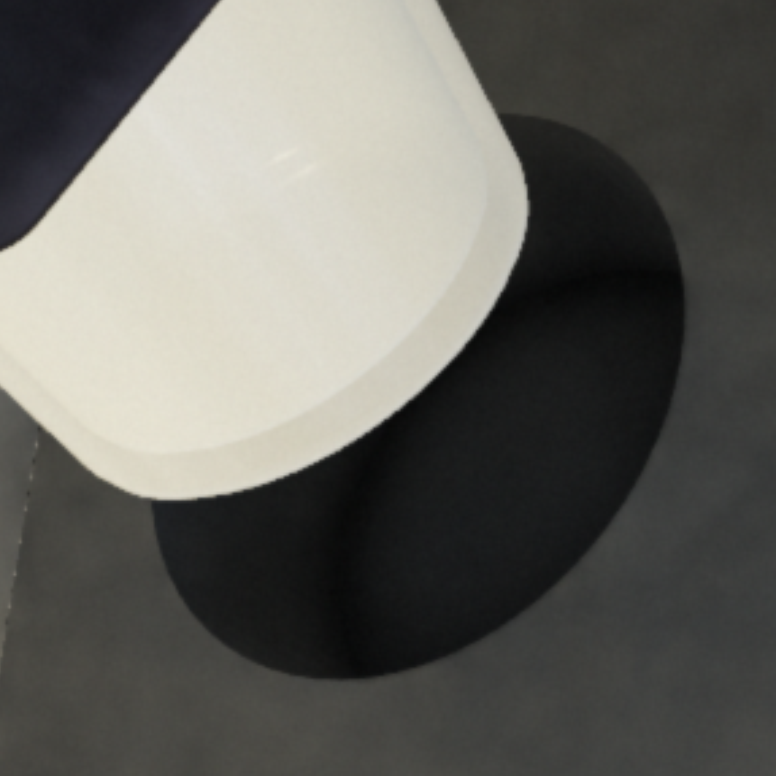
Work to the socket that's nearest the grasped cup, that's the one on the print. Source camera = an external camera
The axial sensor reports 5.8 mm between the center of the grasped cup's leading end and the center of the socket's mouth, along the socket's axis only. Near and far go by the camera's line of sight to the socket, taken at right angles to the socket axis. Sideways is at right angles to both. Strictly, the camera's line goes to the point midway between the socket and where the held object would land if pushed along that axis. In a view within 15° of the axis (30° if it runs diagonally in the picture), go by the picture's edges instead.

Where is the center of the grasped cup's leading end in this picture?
(316, 322)
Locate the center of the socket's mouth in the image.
(405, 381)
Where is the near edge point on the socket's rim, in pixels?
(600, 536)
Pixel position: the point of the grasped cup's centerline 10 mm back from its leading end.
(231, 210)
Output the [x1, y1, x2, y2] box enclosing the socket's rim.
[151, 114, 684, 679]
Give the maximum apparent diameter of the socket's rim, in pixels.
627
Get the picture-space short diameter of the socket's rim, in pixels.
457
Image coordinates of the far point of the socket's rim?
(240, 249)
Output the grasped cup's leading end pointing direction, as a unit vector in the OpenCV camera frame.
[0.44, 0.71, 0.55]
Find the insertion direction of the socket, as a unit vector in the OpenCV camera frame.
[0.43, 0.46, 0.78]
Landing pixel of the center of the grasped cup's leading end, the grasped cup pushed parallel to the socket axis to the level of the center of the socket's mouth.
(364, 361)
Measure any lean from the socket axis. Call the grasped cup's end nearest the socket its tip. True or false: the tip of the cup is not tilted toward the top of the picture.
True
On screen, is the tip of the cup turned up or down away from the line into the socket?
down
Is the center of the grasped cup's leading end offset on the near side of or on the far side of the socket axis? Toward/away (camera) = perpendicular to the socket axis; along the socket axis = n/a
Far side
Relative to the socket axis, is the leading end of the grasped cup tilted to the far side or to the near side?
Near side
